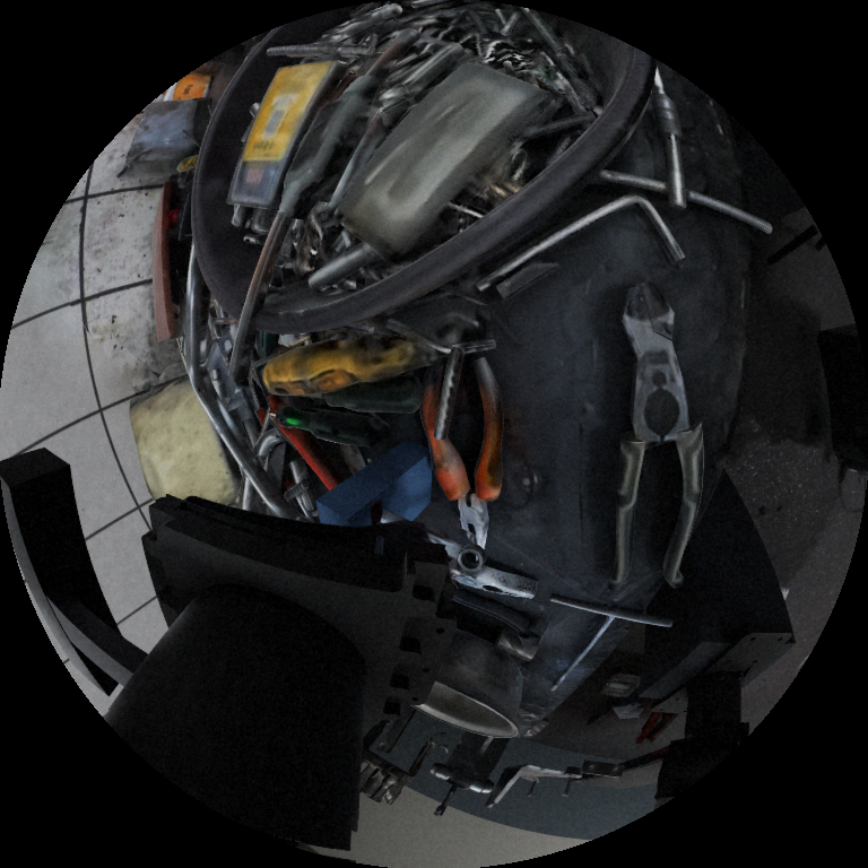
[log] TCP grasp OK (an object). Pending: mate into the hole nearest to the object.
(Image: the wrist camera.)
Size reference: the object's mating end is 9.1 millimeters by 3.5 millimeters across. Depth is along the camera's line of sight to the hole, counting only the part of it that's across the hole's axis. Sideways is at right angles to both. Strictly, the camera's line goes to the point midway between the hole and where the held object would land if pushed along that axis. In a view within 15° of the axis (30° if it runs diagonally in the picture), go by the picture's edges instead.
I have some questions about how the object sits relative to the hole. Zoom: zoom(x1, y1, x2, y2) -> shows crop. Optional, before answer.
zoom(310, 450, 430, 570)
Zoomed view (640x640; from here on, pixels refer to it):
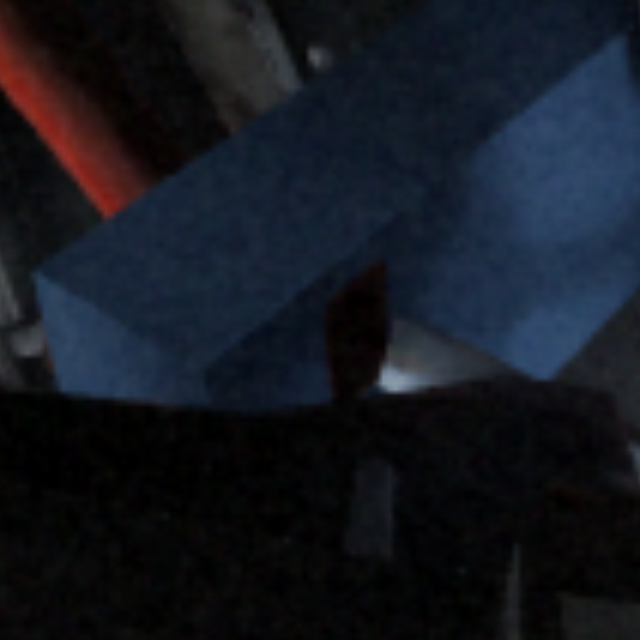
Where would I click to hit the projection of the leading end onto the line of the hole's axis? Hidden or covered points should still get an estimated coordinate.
(373, 346)
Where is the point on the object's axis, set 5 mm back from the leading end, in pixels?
(431, 368)
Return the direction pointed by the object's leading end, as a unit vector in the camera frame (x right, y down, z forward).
[-0.88, -0.33, 0.35]
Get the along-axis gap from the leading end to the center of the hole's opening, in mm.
2.1
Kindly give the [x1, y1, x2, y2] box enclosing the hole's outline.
[327, 266, 387, 410]
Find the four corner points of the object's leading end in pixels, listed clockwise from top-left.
(394, 319), (411, 310), (394, 378), (377, 387)
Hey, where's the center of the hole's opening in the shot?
(358, 339)
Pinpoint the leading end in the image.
(394, 349)
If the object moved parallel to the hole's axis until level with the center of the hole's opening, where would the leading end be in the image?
(379, 341)
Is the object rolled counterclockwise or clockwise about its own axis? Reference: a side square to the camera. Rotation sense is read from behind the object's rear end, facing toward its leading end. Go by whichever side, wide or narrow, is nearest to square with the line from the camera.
counterclockwise
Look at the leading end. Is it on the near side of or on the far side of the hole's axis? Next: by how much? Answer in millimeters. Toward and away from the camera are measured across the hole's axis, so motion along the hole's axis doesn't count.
4.6 mm to the far side
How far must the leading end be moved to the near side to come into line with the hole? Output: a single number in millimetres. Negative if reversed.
4.6
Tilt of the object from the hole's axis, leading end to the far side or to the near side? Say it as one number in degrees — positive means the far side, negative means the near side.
-5
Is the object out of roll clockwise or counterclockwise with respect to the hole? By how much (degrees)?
Hard to tell from this view: somewhere between 34 degrees clockwise and 1 degree counterclockwise. I'd look again from closer, or from another side.
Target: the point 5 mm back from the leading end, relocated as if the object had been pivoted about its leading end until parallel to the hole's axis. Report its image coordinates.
(430, 366)
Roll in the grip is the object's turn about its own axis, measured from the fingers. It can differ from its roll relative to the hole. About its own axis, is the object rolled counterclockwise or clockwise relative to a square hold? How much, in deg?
Can't tell exactly from this view: somewhere between 23 degrees clockwise and 12 degrees counterclockwise. I'd look again from closer, or from another side.
